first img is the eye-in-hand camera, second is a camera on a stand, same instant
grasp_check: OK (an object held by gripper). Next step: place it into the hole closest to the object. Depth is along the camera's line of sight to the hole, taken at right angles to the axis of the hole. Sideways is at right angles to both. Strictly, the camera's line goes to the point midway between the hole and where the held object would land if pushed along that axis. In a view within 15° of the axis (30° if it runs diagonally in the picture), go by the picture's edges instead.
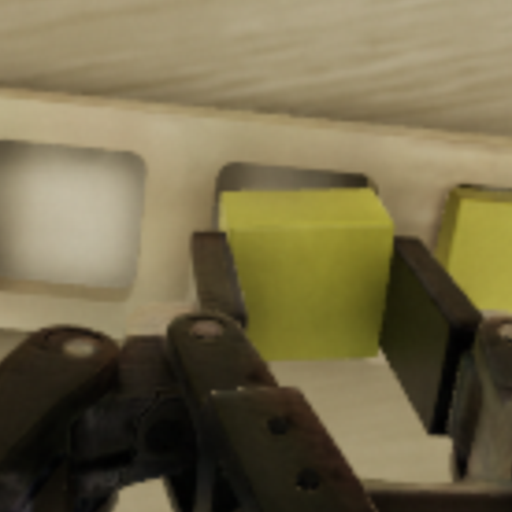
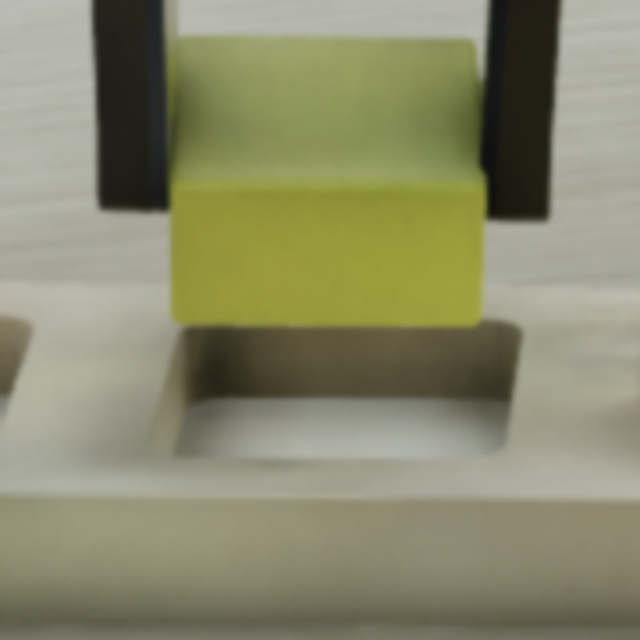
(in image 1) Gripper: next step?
Tilt the object's rear end 9 deg towards the camera, pivoting on its leading end. Twist it 6 deg clockwise, as seen from its rear end. Shift the object 2.7 mm away from the camera. Then slide it straight in.

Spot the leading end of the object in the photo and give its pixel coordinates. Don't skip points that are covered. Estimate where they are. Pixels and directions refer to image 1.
(292, 255)

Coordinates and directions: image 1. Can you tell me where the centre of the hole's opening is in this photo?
(287, 245)

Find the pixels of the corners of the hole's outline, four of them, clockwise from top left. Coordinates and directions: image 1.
(218, 160), (380, 175), (353, 326), (199, 311)

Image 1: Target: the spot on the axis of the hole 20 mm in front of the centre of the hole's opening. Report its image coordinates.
(301, 277)

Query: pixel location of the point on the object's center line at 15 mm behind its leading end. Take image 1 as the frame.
(306, 292)

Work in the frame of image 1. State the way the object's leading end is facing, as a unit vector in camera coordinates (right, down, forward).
[-0.03, -0.42, 0.91]

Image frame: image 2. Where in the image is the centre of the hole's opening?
(338, 385)

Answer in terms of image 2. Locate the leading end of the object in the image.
(324, 251)

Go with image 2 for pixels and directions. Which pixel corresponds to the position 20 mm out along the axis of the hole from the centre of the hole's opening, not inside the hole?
(333, 201)

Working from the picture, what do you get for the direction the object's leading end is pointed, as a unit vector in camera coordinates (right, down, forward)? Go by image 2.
[-0.03, 0.83, 0.55]

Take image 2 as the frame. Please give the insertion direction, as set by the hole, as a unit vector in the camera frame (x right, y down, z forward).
[0.02, 0.91, 0.42]

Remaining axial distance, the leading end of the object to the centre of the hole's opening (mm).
13.7 mm

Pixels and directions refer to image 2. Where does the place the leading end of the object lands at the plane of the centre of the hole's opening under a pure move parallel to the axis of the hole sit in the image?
(328, 376)

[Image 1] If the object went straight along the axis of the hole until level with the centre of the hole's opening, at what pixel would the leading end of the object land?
(283, 234)

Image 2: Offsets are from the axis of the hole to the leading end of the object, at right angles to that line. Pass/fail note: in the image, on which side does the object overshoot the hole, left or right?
Left

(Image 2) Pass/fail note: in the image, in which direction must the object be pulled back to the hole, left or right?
Right
